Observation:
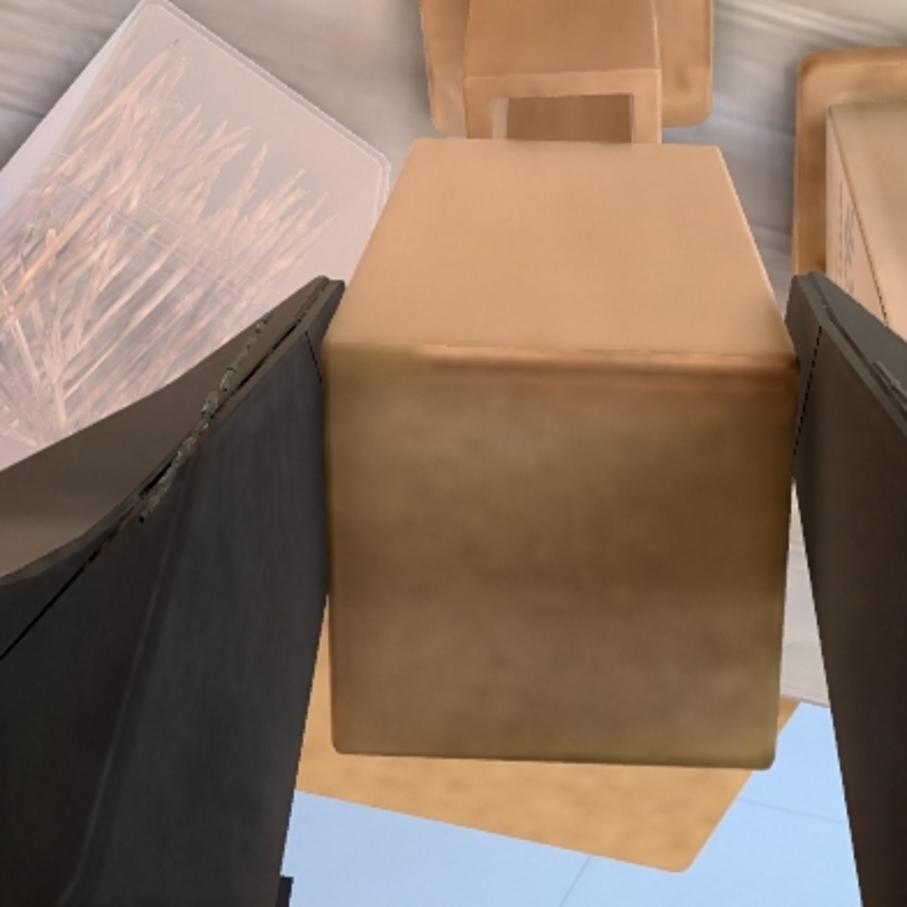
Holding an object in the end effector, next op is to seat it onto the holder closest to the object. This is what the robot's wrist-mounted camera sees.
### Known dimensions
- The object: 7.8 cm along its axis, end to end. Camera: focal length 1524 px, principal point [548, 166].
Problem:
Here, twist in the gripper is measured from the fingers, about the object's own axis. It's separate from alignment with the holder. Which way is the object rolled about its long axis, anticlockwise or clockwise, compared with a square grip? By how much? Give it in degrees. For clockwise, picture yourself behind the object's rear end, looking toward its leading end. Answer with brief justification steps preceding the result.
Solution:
Across its leading end, its midline runs from [413, 284] to [715, 291]
Square in the fingers, that would run from [413, 289] to [715, 286]
So it's rolled about 2° clockwise
=> clockwise, 2°

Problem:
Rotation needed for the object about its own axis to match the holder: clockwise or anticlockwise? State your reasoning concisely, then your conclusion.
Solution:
Across its leading end, its midline runs from [413, 284] to [715, 291]
Matched to the holder, that would run from [413, 293] to [715, 282]
So it's rolled about 4° clockwise
=> anticlockwise

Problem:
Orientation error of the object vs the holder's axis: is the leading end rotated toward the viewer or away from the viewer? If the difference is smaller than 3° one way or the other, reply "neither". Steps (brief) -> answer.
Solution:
Leading end at [564, 287]
50 mm back along its center line: [560, 438]
If it were straight, that would be at [561, 559]
The difference has a component of 103.5 px toward the viewer
At about 6.51 px/mm, that's 103.5 / 6.51 = 15.9 mm
Its rear end leans asin(15.9 / 50) = 19° that way, so its leading end points away from the viewer
=> away

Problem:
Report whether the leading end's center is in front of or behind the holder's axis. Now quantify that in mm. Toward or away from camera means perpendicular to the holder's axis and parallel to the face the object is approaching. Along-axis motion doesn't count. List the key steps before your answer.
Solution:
Leading end at [564, 287], holder at [564, 155]
Gap along the axis ≈ 37.5 mm
Pushed straight on, it lands at [565, 145]
Its miss has a component of 10.1 px toward the viewer
Scale that way ≈ 5.24 px/mm
Offset = 10.1 / 5.24 = 1.9 mm
=> in front, 1.9 mm
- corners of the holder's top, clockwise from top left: [458, 75], [662, 67], [664, 230], [474, 237]
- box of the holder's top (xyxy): [458, 67, 664, 237]
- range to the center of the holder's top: 24.6 cm
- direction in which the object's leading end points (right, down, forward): [0.02, -0.25, 0.97]
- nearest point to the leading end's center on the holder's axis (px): [563, 298]
